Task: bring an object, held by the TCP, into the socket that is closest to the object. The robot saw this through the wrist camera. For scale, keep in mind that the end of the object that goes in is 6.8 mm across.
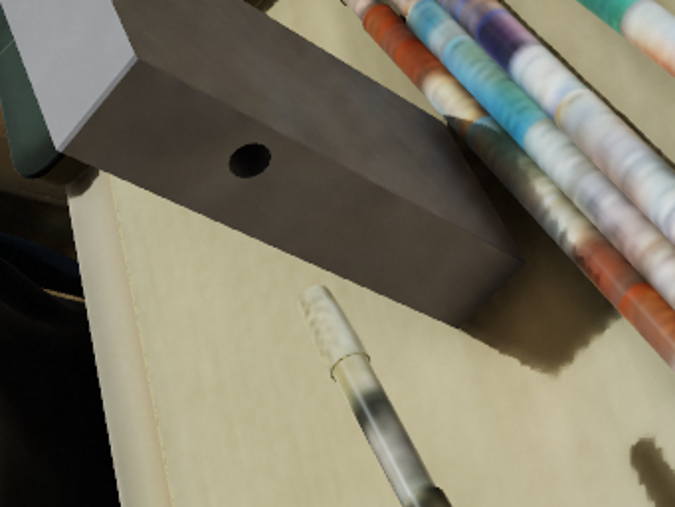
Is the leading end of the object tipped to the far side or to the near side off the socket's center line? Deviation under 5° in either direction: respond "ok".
ok
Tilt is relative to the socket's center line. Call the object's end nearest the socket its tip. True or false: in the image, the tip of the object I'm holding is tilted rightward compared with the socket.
False
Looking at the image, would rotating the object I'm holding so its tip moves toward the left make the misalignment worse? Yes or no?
Yes
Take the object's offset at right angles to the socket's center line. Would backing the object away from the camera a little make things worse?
Yes
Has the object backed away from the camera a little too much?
Yes
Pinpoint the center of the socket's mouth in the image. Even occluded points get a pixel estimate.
(249, 160)
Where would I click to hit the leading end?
(312, 295)
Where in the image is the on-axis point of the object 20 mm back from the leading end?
(362, 390)
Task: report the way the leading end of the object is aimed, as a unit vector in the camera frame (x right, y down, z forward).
[-0.43, -0.77, 0.47]
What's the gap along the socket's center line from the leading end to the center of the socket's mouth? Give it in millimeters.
30 mm
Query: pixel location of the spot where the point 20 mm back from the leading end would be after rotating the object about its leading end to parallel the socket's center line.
(356, 388)
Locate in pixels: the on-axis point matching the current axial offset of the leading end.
(310, 286)
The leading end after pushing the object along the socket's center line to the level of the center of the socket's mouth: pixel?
(252, 170)
